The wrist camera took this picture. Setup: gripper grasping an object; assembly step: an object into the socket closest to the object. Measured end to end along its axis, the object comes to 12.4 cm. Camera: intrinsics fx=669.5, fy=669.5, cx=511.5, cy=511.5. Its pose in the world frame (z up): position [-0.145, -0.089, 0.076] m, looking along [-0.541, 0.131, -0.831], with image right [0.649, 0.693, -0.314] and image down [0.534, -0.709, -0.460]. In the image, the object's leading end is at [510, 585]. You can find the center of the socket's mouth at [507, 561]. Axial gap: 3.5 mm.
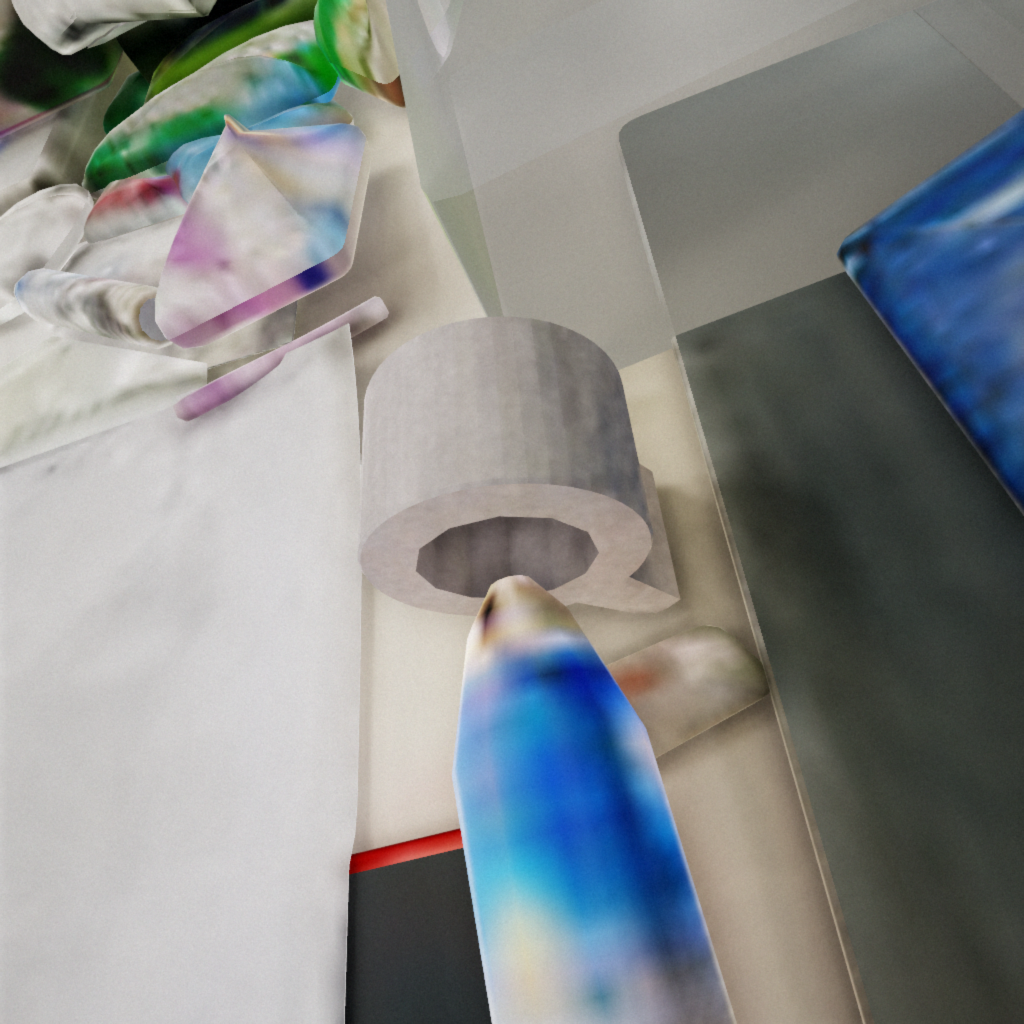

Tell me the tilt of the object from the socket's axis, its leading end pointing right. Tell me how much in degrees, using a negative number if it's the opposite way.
-8

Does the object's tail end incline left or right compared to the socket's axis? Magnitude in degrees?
right, 8°

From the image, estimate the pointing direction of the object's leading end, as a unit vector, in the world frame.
[-0.85, 0.52, 0.05]

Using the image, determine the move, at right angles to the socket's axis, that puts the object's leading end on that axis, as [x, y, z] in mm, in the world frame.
[-0.1, -0.1, 0.2]

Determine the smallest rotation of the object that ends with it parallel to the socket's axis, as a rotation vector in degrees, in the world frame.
[-2, -2, -7]

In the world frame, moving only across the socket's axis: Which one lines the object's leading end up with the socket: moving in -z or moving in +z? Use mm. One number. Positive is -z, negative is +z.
-0.2

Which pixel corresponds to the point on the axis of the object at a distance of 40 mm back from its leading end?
[588, 918]

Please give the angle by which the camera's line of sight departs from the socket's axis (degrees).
64°

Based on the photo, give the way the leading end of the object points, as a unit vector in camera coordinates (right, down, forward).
[-0.21, -0.85, 0.49]

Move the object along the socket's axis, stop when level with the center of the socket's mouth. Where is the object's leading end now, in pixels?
[508, 562]

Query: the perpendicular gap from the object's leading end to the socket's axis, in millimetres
0.3 mm
